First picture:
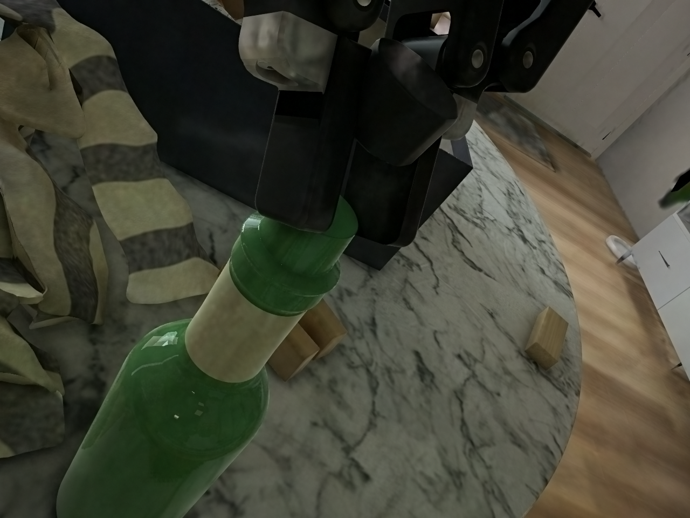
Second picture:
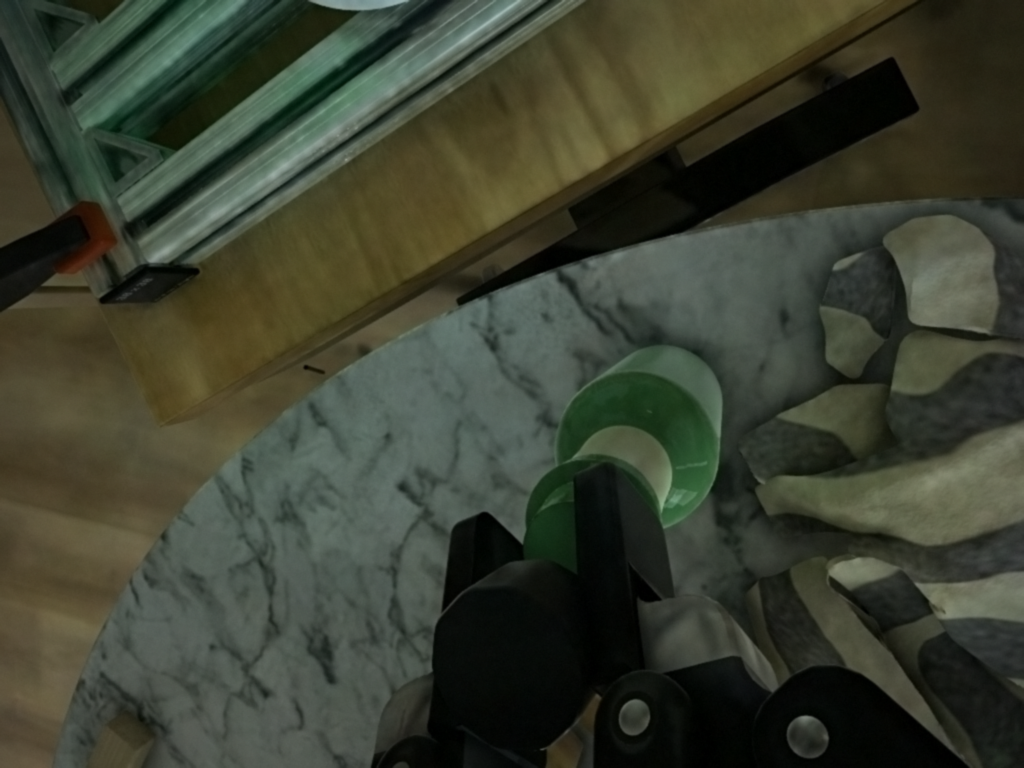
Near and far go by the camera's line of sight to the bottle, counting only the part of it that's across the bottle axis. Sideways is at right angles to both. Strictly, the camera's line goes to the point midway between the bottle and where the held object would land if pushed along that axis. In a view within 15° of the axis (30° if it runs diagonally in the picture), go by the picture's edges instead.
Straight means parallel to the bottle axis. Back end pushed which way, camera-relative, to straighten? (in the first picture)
Away from the camera.
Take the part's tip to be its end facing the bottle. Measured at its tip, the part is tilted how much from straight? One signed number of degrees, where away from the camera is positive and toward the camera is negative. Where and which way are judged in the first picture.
+3°
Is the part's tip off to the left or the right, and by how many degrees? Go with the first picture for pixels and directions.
The left, 8°
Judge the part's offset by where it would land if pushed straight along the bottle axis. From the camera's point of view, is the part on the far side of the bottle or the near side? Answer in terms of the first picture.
The far side
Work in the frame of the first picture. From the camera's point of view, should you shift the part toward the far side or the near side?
The near side
